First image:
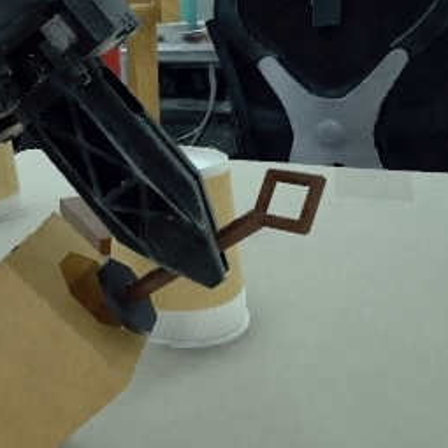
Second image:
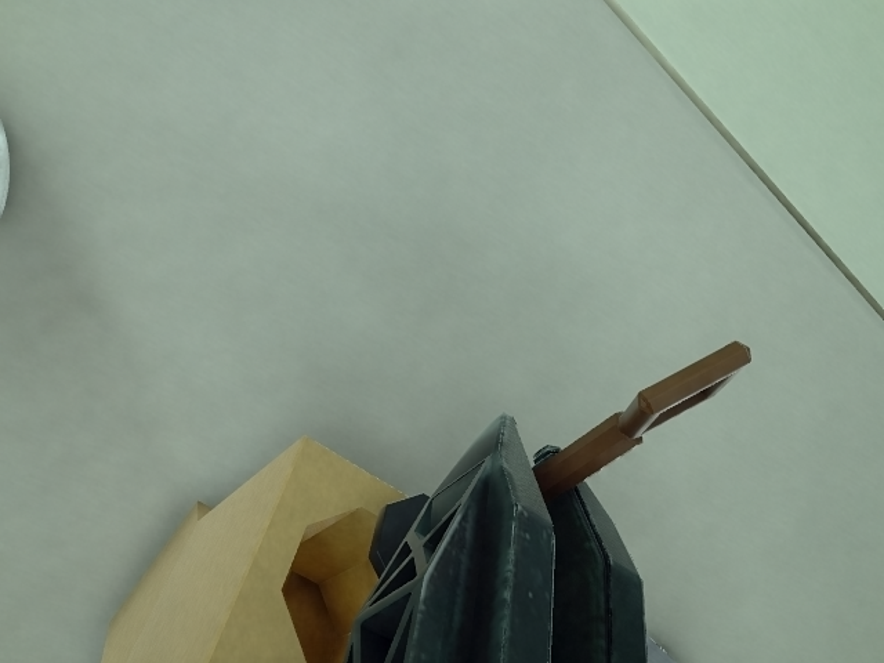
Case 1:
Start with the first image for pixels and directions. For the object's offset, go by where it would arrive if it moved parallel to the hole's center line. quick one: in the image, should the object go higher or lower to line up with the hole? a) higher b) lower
a
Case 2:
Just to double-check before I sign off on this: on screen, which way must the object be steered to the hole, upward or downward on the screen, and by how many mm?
Upward, 8 mm
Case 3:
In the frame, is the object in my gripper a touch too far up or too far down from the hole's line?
down
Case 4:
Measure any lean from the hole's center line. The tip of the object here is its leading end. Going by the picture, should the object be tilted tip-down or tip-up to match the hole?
tip-down
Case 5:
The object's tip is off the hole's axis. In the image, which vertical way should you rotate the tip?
Down
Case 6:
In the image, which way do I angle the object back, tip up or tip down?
Tip down
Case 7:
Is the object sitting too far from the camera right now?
No
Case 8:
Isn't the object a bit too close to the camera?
Yes
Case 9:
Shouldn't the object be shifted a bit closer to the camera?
No
